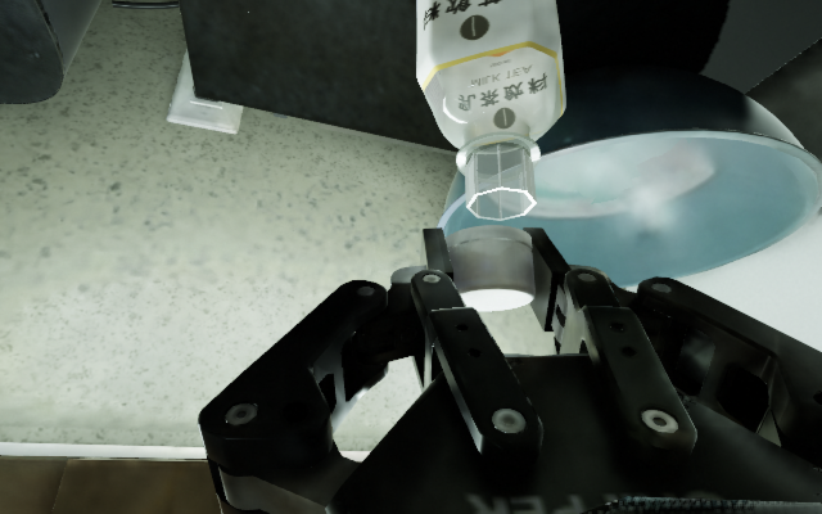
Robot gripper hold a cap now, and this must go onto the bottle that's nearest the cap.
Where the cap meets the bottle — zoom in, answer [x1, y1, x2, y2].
[400, 170, 590, 360]
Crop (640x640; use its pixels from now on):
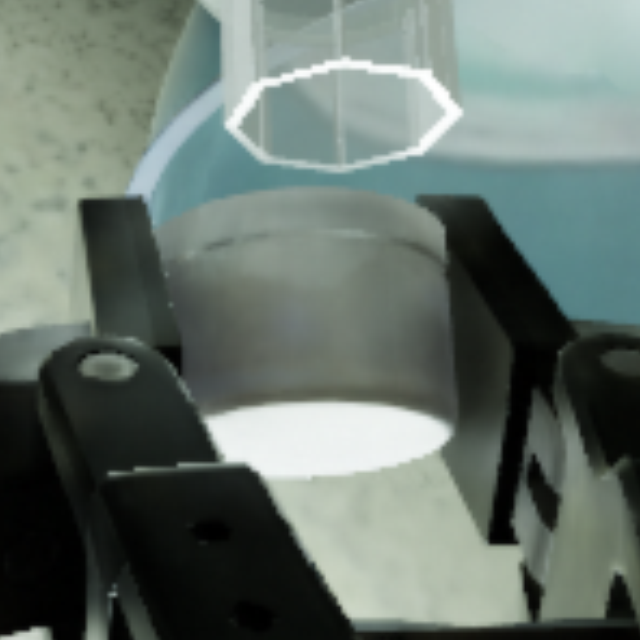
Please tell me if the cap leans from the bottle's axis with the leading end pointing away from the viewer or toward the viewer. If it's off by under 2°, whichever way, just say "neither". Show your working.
If it were straight, the cap would be seen about 65° from end-on
It's seen about 70° from end-on
Its rear end leans 70 - 65 = 5° away from the viewer, so its leading end points toward the viewer
Answer: toward
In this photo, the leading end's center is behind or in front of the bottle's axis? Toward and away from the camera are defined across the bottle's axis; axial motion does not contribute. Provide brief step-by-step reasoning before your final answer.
Leading end at (290, 243), bottle at (341, 120)
Gap along the axis ≈ 18.5 mm
Pushed straight on, it lands at (284, 91)
Its miss has a component of 32.6 px toward the viewer
Scale that way ≈ 4.41 px/mm
Offset = 32.6 / 4.41 = 7.4 mm
Answer: in front
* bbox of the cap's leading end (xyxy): [140, 185, 444, 291]
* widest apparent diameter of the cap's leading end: 304 px
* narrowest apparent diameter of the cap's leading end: 104 px
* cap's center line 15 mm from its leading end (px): (299, 379)
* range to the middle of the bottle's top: 18.1 cm
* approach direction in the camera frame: [0.03, -0.92, 0.39]
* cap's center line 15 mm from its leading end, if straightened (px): (296, 376)
